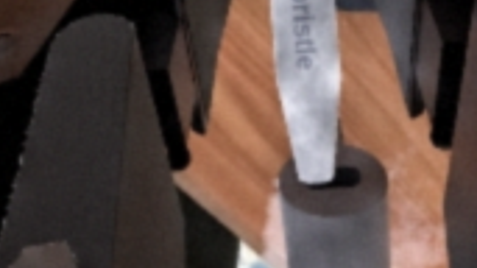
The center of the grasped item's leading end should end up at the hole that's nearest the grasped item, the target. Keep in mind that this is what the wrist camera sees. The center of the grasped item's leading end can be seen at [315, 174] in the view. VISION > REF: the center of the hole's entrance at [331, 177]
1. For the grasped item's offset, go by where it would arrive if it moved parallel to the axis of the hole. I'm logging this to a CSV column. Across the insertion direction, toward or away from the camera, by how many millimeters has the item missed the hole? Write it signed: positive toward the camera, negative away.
7
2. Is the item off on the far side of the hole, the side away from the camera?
No
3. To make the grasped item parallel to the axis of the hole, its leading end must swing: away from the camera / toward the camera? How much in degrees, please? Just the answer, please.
toward, 2°
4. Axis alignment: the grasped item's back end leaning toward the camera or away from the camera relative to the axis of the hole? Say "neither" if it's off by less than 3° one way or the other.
neither
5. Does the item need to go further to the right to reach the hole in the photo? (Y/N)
Y
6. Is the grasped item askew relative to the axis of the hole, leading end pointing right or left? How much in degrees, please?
left, 1°
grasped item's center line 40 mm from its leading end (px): [305, 40]
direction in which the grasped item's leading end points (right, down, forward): [0.11, 0.90, 0.43]
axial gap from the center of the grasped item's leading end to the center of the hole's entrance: 7 mm
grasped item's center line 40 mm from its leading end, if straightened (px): [302, 37]
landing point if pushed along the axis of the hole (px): [317, 196]
